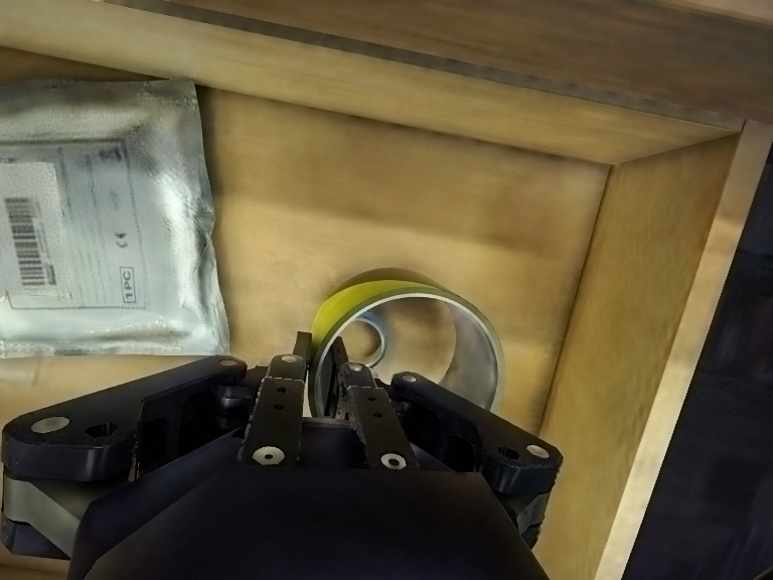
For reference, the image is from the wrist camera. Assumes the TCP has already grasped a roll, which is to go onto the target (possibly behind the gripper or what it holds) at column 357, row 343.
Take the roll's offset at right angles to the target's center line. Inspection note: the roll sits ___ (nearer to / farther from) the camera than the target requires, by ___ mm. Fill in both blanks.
Nearer to, 4.7 mm
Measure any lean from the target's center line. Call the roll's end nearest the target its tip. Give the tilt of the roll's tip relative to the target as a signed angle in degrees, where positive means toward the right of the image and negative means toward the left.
-10°
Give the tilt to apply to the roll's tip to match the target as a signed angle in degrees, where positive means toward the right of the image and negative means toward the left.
+10°
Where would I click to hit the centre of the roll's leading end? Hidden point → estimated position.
(388, 344)
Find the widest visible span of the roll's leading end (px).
156
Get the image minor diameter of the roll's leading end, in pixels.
144
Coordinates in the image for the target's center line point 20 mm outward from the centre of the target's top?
(355, 356)
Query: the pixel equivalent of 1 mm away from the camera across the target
1.6
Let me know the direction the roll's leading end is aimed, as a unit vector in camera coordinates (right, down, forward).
[-0.18, -0.20, 0.96]
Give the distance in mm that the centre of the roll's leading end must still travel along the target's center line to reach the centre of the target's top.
9.6 mm
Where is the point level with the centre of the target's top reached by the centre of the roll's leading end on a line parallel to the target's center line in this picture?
(388, 338)
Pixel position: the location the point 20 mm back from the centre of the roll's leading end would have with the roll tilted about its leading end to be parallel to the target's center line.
(389, 357)
